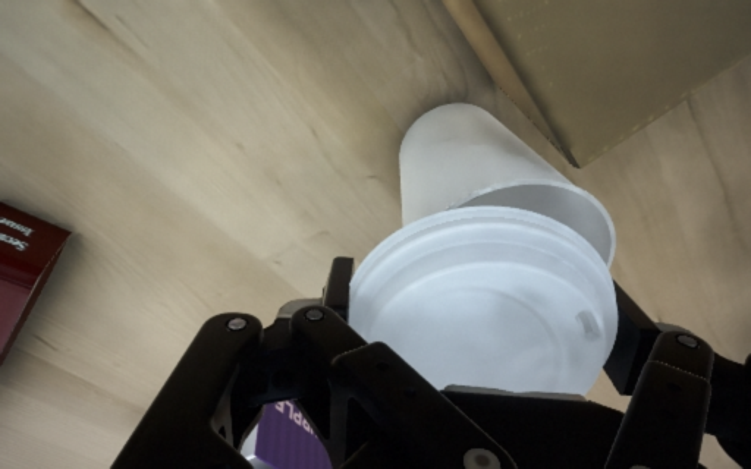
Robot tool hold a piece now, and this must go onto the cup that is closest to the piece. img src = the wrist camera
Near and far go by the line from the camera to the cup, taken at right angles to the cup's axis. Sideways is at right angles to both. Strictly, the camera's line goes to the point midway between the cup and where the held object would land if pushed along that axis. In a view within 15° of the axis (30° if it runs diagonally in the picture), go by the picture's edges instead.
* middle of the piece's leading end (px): (475, 325)
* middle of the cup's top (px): (508, 272)
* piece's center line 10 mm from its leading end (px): (479, 348)
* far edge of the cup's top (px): (531, 334)
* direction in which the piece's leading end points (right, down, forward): [0.05, -0.49, 0.87]
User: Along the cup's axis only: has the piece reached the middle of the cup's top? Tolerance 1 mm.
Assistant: no
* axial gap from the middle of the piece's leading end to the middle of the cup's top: 24.4 mm
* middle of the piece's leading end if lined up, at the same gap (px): (532, 323)
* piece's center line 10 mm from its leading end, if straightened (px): (484, 351)
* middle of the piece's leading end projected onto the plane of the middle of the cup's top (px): (457, 273)
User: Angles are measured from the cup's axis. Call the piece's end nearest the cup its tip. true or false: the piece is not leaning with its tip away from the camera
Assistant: false
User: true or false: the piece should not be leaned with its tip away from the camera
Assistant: true
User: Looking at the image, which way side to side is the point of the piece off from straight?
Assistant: Right
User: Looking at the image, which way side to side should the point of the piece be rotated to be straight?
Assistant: Left
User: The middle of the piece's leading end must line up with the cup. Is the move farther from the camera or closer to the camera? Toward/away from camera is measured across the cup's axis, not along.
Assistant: farther
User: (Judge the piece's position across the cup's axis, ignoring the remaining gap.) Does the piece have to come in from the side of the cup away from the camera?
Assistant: No
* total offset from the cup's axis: 18.7 mm
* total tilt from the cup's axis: 11 degrees
